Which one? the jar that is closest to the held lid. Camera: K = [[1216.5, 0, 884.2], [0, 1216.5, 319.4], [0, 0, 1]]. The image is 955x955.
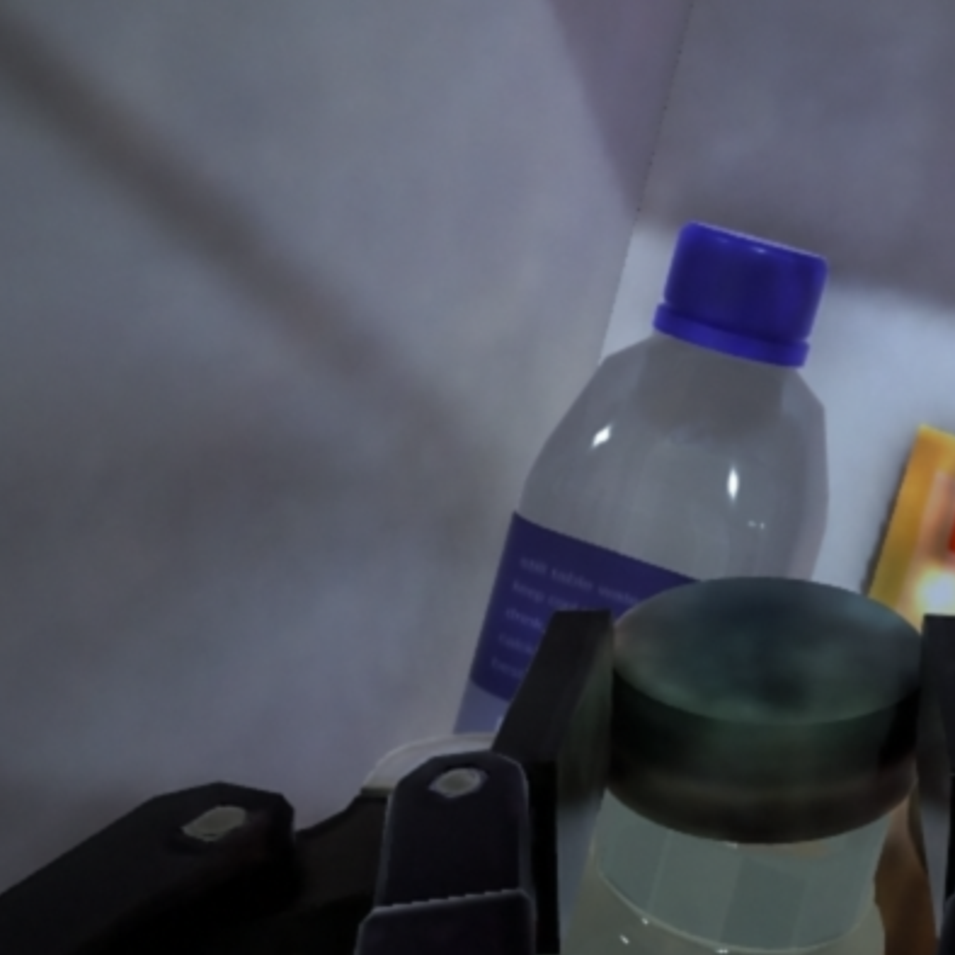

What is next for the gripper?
Swing the held lid's top 9.7° right and 5.6° away from the camera, pivoting on its lower end. Shift the held lid 0.0023 m away from the camera. Then slide it straight on.
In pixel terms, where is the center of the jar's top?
(754, 783)
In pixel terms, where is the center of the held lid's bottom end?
(760, 747)
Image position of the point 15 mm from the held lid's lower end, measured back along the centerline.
(769, 644)
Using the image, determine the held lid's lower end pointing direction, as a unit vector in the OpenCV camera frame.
[-0.10, 0.98, 0.16]
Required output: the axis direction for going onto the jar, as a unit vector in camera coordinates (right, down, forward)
[-0.27, 0.96, 0.07]
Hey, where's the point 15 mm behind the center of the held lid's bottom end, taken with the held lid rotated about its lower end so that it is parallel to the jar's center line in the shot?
(788, 643)
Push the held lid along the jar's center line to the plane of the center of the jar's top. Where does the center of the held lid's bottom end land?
(748, 790)
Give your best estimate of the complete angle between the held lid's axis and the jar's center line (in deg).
11.2°
